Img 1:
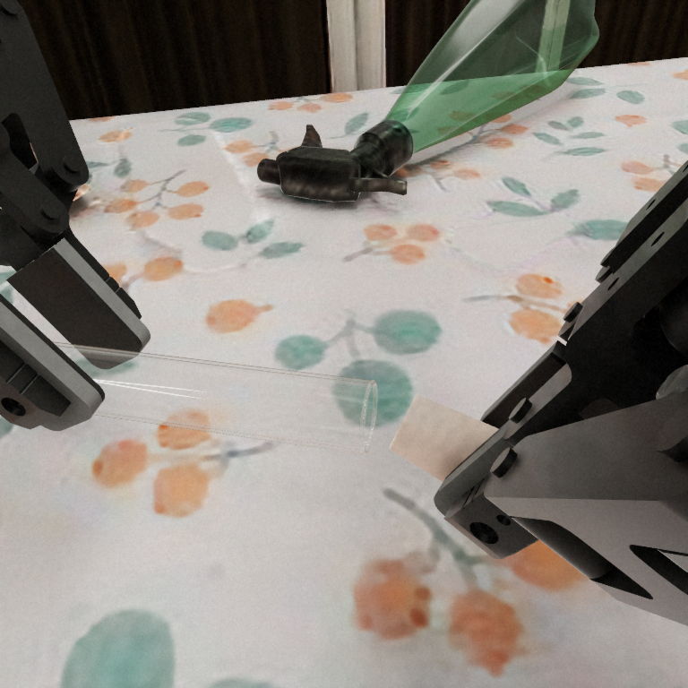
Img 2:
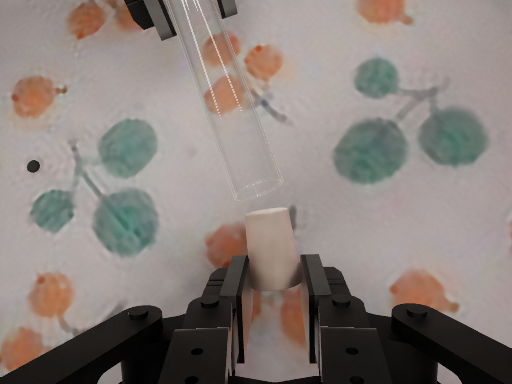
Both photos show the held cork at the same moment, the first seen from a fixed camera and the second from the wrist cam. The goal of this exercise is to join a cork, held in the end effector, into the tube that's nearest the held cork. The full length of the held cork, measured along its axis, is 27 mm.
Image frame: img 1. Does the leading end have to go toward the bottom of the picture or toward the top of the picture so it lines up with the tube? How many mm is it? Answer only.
Down, 0.2 mm
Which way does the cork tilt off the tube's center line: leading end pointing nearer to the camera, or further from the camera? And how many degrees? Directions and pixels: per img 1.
Nearer, 5°
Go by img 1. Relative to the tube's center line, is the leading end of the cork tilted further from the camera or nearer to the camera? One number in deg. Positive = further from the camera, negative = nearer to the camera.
-5
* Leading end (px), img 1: [402, 420]
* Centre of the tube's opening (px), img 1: [371, 417]
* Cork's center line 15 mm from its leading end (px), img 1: [455, 448]
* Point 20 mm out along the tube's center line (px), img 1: [448, 428]
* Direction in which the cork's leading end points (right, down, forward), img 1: [-0.88, -0.45, 0.15]
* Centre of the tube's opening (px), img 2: [258, 190]
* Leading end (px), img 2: [266, 211]
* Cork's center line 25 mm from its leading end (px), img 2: [276, 278]
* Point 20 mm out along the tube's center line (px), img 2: [277, 241]
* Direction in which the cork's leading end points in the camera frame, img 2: [-0.15, -0.99, -0.06]
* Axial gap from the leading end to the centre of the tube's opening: 8.3 mm
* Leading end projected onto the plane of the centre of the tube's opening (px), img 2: [258, 190]
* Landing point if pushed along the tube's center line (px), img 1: [370, 416]
